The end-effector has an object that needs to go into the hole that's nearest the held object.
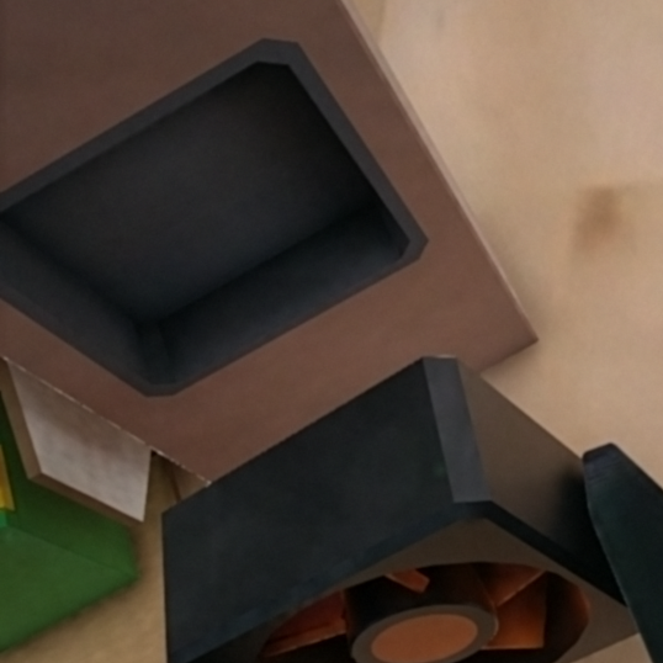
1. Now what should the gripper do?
Swing the object's rear end 10° right and 7° to the far side, pivoting on its leading end. Turn it 13° clockwise, as seen from its rear end. Shift the object 10.7 mm left and 10.5 mm to the near side. Then slide it straight in.
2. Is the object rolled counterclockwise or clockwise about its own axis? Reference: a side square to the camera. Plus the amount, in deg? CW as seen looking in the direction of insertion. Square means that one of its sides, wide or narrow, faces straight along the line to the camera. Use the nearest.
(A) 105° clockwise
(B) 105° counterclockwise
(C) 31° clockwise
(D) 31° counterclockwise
D
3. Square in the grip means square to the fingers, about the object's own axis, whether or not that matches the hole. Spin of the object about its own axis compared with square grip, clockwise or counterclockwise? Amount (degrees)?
Counterclockwise, 10°
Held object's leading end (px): (398, 498)
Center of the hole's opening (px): (210, 246)
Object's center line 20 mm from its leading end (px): (426, 648)
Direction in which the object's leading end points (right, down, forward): [-0.20, -0.79, 0.58]
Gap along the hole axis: 38.1 mm
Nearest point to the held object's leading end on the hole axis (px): (298, 494)
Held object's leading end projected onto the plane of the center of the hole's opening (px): (305, 268)
